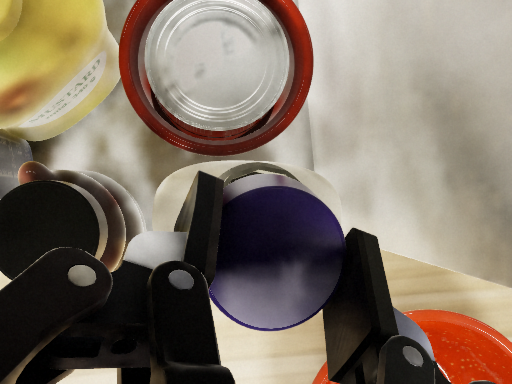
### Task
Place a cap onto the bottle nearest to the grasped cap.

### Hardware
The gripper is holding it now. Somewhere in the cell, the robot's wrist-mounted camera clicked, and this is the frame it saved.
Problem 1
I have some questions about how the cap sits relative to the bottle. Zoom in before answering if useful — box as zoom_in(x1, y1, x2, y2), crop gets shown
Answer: zoom_in(110, 100, 390, 380)
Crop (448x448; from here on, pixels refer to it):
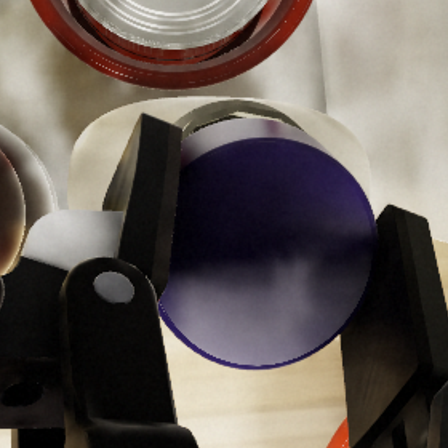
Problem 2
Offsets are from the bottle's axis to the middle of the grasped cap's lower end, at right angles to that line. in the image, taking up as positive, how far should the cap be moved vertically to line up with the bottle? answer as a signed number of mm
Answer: +5.3 mm
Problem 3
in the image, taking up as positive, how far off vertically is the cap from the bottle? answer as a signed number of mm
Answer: -5.3 mm
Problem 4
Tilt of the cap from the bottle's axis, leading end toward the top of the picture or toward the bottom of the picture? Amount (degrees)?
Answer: up, 12°
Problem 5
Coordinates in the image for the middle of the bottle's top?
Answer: (244, 196)
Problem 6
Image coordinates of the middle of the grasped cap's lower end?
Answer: (246, 227)
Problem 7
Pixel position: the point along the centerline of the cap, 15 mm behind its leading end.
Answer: (261, 253)
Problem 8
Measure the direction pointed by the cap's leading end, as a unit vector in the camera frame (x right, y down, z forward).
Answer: [-0.15, -0.20, 0.97]
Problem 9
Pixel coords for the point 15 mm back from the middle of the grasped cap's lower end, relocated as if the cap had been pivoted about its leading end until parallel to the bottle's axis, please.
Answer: (257, 234)
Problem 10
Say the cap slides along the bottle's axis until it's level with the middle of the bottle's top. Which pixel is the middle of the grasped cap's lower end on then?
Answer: (240, 223)
